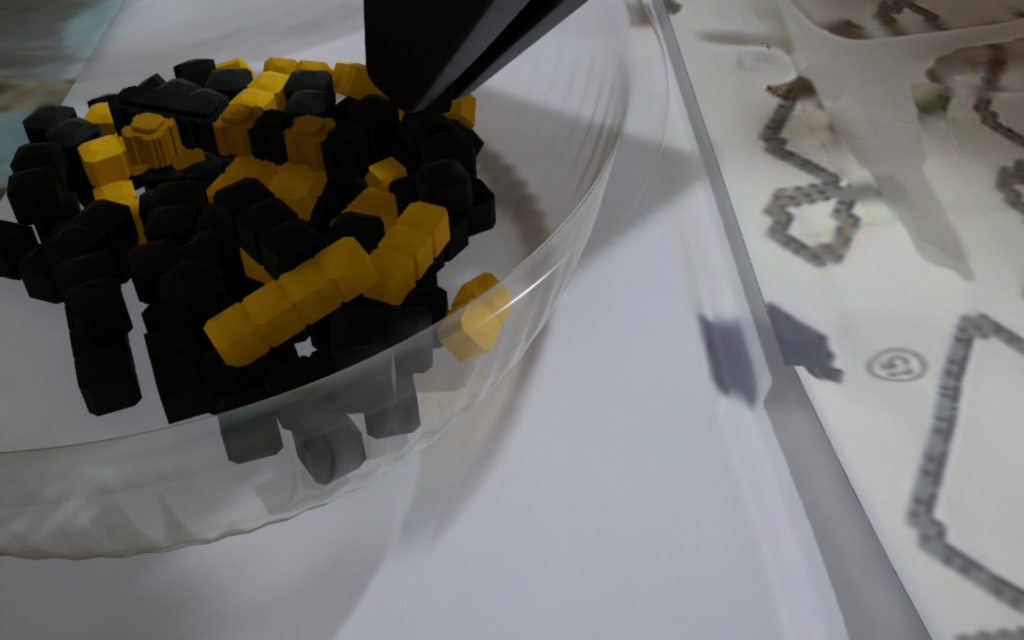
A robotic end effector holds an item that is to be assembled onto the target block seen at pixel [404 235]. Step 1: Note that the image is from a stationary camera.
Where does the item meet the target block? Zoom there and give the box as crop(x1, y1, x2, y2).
crop(280, 70, 550, 340)
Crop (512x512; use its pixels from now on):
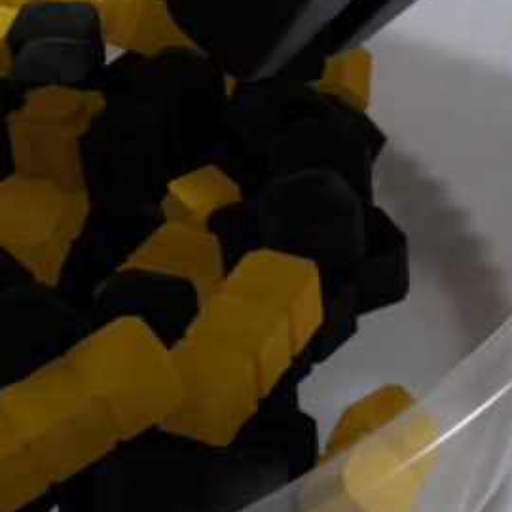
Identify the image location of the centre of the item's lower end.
[266, 67]
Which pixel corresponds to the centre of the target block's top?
[235, 313]
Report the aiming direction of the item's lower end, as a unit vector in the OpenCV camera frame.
[-0.14, 0.85, 0.51]
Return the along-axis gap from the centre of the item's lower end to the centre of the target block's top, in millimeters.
19.0
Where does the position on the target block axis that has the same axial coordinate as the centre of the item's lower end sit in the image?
[213, 134]
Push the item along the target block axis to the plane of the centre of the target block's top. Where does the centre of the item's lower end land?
[284, 243]
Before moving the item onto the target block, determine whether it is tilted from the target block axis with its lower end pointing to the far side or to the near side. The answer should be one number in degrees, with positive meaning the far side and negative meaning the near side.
-10
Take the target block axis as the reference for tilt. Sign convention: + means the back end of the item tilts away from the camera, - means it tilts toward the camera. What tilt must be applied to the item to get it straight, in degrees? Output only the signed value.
-10
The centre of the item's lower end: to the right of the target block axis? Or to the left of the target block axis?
Right
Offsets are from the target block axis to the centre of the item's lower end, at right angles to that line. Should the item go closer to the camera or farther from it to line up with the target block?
Closer
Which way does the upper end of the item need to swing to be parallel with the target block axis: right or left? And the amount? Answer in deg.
11° left
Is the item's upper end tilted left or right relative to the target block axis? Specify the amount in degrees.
11° right
